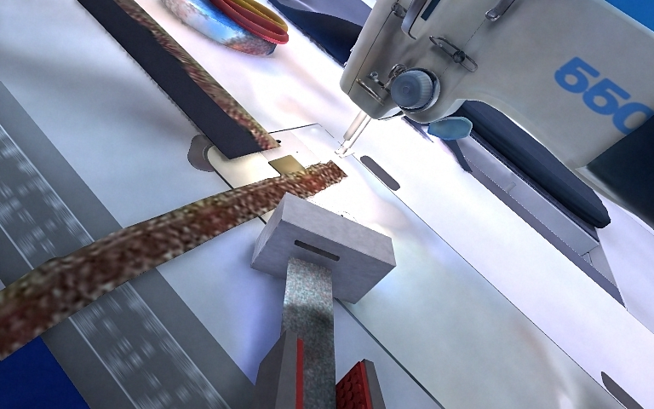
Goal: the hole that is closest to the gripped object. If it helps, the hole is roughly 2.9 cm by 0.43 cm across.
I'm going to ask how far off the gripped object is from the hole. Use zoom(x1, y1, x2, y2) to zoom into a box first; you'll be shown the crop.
zoom(130, 169, 370, 409)
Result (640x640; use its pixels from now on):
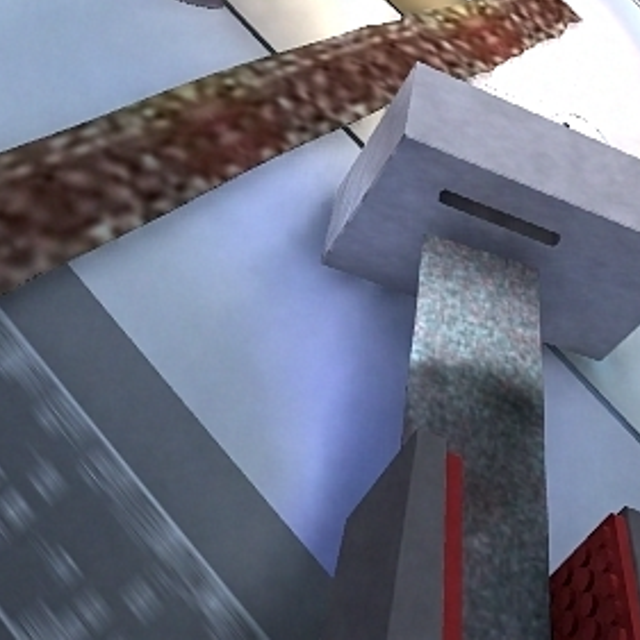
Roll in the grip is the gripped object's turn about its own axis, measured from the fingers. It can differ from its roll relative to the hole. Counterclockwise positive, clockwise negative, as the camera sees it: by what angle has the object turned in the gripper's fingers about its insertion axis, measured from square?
6°
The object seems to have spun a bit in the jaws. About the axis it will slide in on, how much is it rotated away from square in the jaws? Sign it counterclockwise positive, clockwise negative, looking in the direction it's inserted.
6°
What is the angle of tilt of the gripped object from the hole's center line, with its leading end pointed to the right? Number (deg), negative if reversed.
-1
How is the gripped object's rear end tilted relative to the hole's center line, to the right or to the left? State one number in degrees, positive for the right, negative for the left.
1
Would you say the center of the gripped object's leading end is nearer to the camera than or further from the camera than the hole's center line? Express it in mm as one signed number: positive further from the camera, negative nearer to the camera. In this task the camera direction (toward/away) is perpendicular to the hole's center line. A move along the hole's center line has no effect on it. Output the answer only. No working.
6
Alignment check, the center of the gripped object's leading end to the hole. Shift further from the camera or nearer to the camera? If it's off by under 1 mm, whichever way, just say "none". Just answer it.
nearer
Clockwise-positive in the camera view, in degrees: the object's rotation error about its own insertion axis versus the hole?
-4°
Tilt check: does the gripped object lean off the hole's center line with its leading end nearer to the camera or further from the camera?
further
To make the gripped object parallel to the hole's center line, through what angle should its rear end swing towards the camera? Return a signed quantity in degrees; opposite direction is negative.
-3
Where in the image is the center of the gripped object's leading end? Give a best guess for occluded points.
(482, 251)
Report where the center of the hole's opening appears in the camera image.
(500, 218)
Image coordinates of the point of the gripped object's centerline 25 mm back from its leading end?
(478, 348)
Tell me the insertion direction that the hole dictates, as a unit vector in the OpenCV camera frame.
[0.01, -0.64, 0.77]
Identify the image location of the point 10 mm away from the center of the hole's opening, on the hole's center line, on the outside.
(498, 255)
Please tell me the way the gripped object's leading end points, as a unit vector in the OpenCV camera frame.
[-0.01, -0.59, 0.81]
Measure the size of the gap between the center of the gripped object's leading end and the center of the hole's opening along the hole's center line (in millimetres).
5
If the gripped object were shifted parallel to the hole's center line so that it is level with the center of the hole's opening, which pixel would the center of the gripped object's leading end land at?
(483, 235)
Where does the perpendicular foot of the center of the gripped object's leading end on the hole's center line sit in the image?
(499, 234)
